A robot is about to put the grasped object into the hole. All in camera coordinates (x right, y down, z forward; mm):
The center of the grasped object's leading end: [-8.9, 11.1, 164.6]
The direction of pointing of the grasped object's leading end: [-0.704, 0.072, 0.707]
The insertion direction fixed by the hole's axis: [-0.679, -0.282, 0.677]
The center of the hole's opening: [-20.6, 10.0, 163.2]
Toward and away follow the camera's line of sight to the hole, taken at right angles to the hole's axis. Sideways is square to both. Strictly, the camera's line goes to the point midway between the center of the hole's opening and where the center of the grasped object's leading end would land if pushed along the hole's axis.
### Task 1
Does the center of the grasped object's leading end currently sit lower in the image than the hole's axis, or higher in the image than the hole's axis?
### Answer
Higher
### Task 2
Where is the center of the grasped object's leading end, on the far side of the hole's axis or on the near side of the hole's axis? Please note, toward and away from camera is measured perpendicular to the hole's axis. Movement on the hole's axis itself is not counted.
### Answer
Far side
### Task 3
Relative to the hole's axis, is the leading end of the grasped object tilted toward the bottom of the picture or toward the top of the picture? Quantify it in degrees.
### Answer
Down, 19°
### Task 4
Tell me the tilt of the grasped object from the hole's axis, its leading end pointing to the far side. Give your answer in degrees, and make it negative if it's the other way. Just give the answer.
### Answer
9
